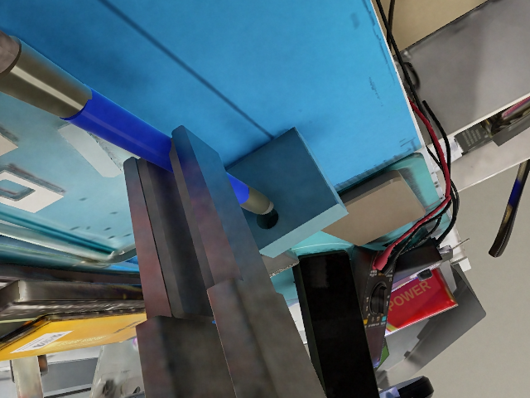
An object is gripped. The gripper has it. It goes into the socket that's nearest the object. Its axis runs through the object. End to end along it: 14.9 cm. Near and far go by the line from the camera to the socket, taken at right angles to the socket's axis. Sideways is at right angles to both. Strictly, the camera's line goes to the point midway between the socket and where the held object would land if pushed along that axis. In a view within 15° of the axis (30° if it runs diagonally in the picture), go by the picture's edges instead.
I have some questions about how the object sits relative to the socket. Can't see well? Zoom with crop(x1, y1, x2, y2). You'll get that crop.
crop(220, 170, 320, 270)
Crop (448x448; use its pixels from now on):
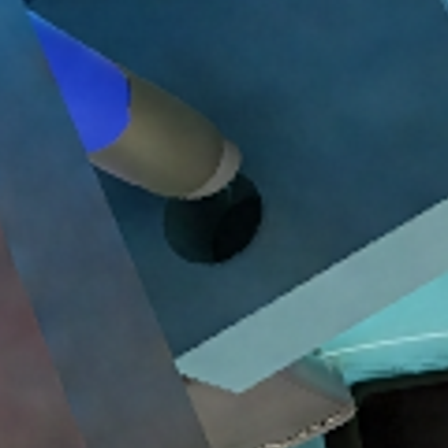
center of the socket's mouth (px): (212, 215)
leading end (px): (202, 167)
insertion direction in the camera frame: [0.38, 0.24, 0.90]
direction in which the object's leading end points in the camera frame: [0.37, 0.22, 0.90]
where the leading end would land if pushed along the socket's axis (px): (214, 174)
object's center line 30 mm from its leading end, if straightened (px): (70, 91)
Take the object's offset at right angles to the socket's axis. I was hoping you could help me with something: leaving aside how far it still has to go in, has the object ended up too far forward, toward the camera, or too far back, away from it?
back
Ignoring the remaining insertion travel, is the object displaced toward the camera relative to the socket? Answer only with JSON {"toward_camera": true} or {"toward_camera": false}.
{"toward_camera": false}
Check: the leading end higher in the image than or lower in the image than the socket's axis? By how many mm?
higher, 4 mm
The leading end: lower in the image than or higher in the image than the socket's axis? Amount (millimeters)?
higher, 4 mm
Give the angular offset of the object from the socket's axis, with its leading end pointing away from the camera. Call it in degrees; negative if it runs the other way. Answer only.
1.0
